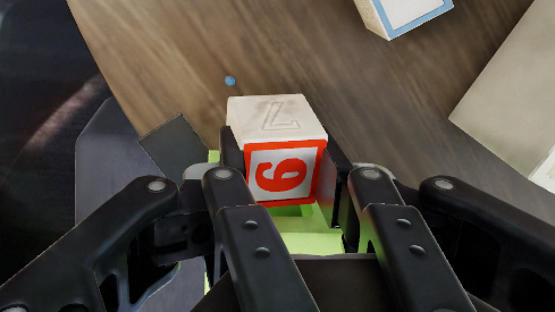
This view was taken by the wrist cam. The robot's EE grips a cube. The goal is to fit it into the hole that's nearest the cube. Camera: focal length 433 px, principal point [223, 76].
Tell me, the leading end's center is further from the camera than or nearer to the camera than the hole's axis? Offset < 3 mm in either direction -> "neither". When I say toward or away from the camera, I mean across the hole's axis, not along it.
neither

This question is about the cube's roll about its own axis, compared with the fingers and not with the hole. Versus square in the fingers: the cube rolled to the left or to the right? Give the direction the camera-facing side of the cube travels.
Right

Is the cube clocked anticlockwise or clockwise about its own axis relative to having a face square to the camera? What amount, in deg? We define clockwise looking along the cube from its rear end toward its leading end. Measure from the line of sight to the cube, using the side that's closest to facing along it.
Anticlockwise, 18°

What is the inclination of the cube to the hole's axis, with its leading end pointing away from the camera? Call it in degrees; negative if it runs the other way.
0

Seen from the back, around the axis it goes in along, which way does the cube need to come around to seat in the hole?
Clockwise

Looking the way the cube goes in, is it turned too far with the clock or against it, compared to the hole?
Against it
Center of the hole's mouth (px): [267, 186]
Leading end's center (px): [267, 180]
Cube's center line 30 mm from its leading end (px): [274, 115]
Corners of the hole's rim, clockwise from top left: [226, 160], [300, 161], [314, 216], [227, 215]
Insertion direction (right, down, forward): [-0.03, 0.88, 0.47]
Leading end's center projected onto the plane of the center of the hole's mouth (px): [267, 185]
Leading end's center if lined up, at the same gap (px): [267, 181]
